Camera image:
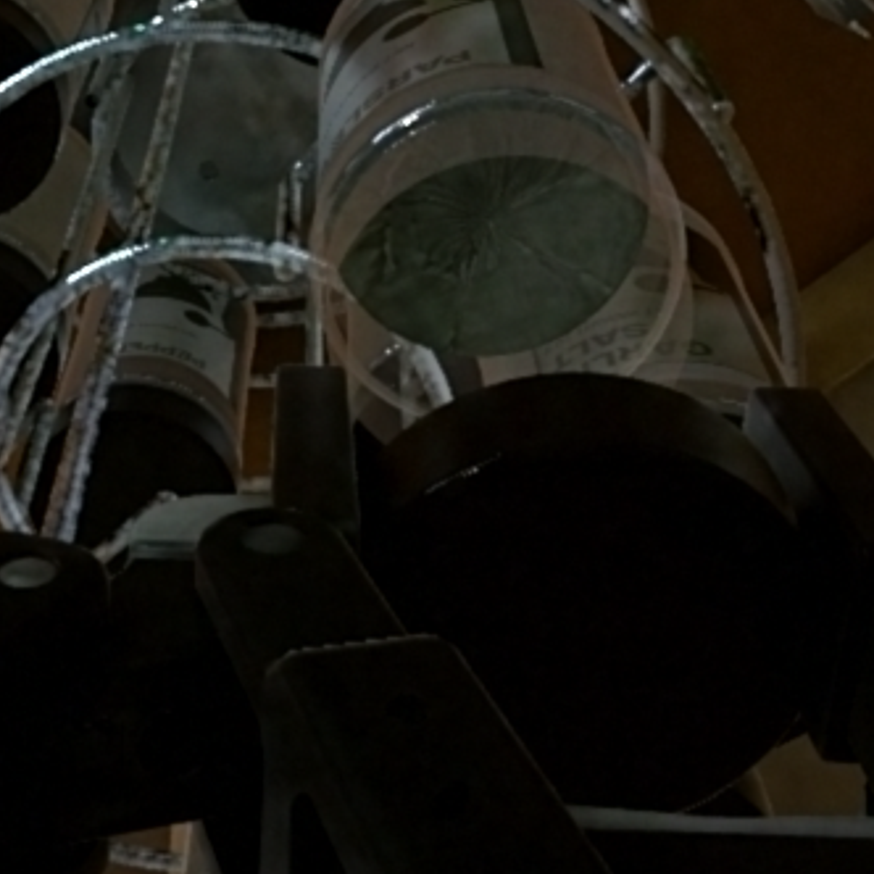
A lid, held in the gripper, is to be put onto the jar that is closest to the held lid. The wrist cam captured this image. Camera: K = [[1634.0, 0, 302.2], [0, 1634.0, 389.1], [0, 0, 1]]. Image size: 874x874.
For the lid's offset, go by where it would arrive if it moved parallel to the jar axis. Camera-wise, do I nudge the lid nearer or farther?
nearer
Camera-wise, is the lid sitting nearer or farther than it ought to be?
farther
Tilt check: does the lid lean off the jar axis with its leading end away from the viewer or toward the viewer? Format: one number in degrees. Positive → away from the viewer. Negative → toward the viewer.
-1
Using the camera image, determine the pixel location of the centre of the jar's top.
x=497, y=272
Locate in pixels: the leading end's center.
x=558, y=573
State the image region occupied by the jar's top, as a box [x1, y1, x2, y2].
[309, 91, 686, 434]
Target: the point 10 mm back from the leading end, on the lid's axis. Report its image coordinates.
x=572, y=639
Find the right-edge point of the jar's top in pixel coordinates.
x=686, y=234
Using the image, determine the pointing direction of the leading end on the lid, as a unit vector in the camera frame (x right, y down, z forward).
[0.02, -0.49, 0.87]
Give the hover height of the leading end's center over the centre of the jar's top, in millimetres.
44.6 mm
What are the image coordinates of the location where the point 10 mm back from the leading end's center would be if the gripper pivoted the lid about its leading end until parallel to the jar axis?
x=571, y=638
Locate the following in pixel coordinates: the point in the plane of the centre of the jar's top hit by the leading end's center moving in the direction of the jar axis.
x=515, y=356
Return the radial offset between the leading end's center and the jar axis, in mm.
11.4 mm
